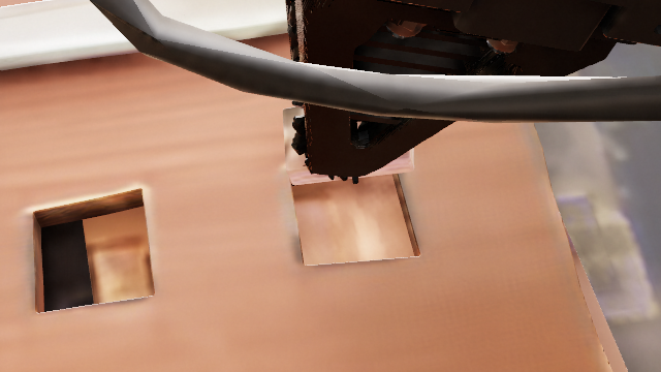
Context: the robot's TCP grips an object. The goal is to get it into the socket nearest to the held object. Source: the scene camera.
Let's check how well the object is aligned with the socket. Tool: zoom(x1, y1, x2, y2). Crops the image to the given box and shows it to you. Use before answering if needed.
zoom(210, 0, 530, 320)
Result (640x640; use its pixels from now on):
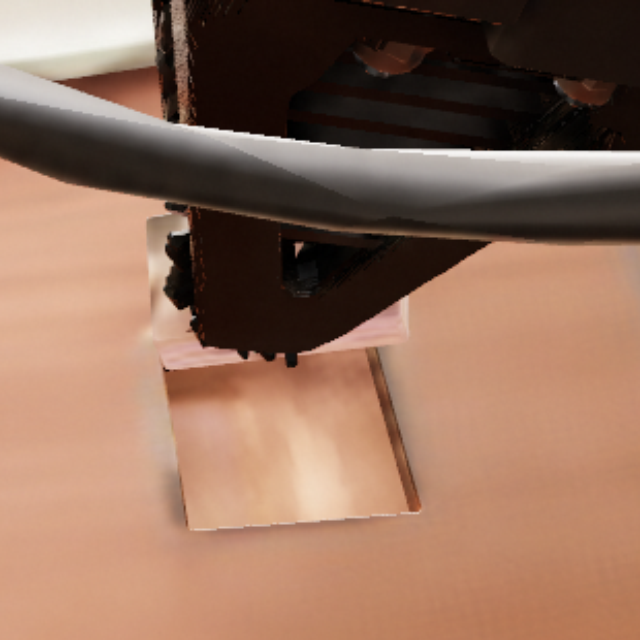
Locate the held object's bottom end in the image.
(282, 293)
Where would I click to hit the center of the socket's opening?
(280, 417)
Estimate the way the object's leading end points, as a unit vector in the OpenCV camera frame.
[0.24, 0.57, 0.78]
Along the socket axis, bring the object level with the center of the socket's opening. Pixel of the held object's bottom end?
(285, 417)
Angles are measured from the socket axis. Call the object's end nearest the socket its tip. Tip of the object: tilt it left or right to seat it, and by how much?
Left by 12.3°
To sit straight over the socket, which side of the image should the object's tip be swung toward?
Left
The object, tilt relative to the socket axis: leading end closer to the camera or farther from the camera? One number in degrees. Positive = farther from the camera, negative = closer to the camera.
-1.1
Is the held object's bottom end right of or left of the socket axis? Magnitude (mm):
1 mm right
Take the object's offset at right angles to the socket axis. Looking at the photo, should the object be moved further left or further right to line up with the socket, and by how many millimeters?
Further left, 1 mm
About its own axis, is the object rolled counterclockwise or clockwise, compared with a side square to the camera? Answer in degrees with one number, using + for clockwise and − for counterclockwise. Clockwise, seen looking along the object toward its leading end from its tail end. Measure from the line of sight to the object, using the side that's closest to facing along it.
15.9
